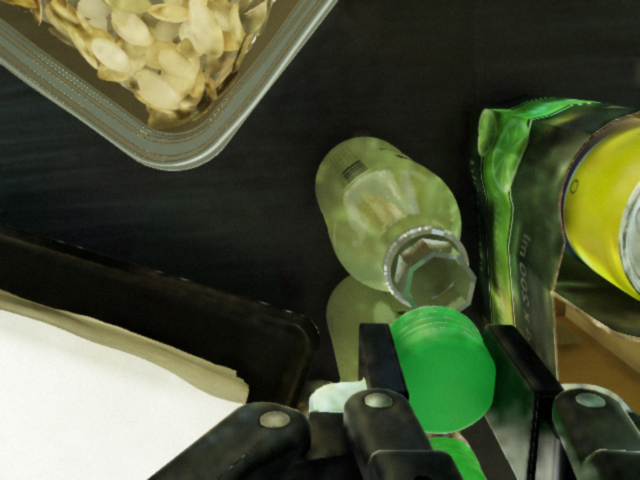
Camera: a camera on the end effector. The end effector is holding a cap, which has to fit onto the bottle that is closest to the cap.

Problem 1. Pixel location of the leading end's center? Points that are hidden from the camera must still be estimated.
(429, 350)

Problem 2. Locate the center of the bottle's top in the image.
(440, 286)

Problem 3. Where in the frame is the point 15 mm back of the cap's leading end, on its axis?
(440, 380)

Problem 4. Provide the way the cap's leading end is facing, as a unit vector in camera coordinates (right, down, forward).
[-0.02, -0.30, 0.95]

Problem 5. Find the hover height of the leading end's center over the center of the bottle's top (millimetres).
21 mm

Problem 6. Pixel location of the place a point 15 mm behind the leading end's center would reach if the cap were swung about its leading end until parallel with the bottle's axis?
(444, 377)

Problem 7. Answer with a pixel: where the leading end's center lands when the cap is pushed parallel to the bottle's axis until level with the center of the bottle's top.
(413, 321)

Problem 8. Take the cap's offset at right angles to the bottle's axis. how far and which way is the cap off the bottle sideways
7 mm left

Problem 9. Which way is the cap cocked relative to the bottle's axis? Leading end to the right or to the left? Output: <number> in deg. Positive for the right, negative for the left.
3

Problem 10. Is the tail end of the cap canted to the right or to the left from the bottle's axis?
Left

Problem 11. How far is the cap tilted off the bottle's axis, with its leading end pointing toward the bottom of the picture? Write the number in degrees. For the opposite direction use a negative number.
-3

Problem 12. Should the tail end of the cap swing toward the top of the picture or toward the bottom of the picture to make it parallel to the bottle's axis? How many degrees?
Up, 3 degrees

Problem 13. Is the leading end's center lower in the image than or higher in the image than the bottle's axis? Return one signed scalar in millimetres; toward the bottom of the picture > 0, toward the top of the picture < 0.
10

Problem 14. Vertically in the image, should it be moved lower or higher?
Higher

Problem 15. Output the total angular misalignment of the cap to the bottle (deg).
4 degrees
